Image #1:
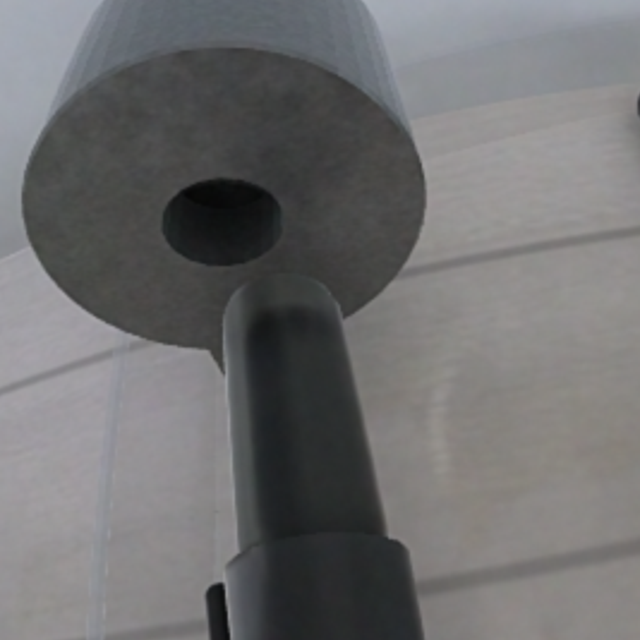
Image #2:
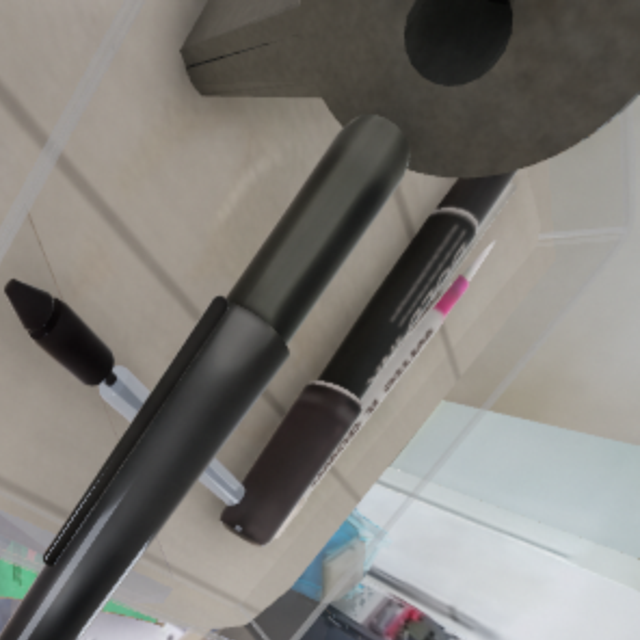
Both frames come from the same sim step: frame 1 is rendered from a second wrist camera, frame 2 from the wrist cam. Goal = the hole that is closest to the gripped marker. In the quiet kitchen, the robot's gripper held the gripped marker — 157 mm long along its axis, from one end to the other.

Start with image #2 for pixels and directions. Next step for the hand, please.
Swing the gripped marker's tail end 5° toward the viewer, pivoting on its leading end. Shift the gripped marker 7.2 mm toward the viewer. Then guide it straight in.
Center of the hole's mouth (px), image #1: (222, 224)
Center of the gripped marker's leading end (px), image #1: (278, 299)
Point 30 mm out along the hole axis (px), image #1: (217, 434)
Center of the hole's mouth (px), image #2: (454, 33)
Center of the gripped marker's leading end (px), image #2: (380, 140)
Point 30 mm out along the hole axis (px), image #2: (313, 241)
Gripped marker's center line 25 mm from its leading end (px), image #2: (275, 293)
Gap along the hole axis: 9.6 mm
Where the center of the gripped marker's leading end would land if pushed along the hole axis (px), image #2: (423, 78)
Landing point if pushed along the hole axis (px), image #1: (276, 244)

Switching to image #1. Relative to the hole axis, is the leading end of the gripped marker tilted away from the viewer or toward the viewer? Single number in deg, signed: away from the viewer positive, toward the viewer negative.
-3

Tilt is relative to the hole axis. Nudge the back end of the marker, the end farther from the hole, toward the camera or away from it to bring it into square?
Toward the camera
